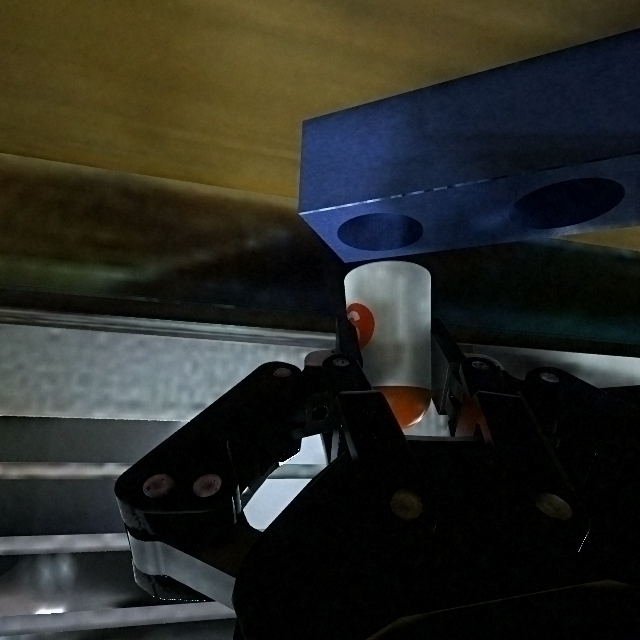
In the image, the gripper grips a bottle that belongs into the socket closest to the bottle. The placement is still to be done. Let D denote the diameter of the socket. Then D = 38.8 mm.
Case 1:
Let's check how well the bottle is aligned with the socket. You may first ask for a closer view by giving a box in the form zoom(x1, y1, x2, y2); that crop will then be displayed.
zoom(250, 90, 600, 440)
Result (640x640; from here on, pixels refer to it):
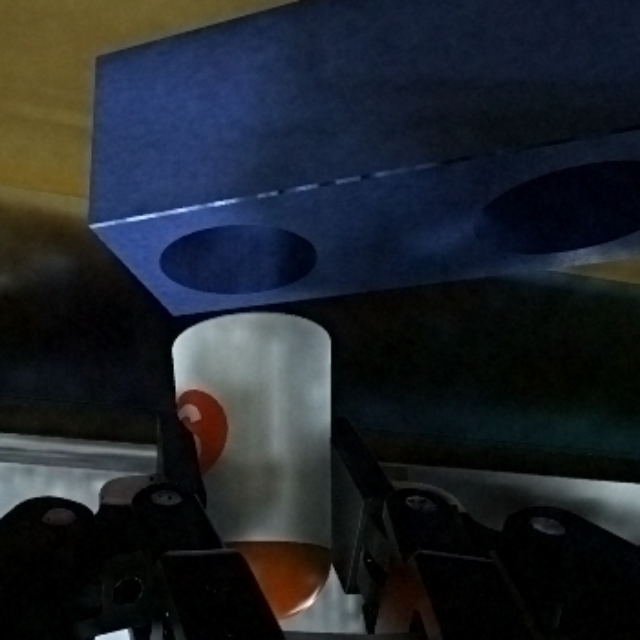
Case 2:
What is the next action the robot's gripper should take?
Tilt the bottle's rear end 4.3° away from the camera, pivoting on its leading end. Shift the bottle 2.9 mm left and 13.4 mm away from the camera. Then guide it straight in.
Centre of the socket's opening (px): [237, 262]
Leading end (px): [250, 345]
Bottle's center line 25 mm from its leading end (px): [254, 453]
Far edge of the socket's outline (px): [237, 294]
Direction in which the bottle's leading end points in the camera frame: [0.02, -0.95, 0.31]
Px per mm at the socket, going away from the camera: 1.8
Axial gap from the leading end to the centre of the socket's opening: 26.5 mm
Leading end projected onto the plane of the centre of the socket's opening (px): [249, 236]
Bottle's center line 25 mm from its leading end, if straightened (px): [251, 455]
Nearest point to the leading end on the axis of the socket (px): [237, 364]
